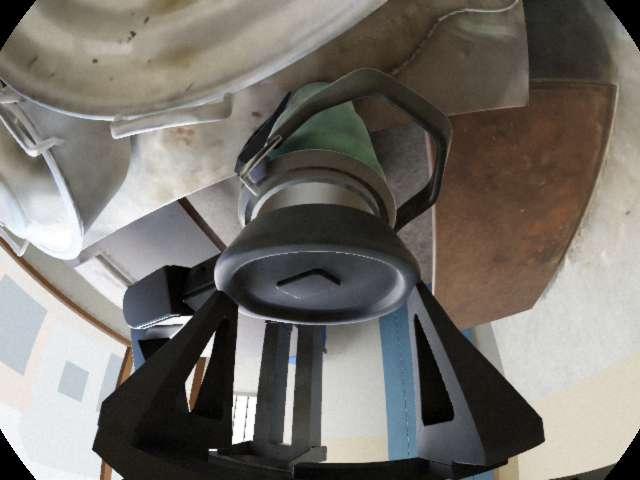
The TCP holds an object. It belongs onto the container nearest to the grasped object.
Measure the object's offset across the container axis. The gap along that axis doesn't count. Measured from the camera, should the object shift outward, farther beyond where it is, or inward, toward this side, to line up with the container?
Outward

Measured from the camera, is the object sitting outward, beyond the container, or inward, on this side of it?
Inward

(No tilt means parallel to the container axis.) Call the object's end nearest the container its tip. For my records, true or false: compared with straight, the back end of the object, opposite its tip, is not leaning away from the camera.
False
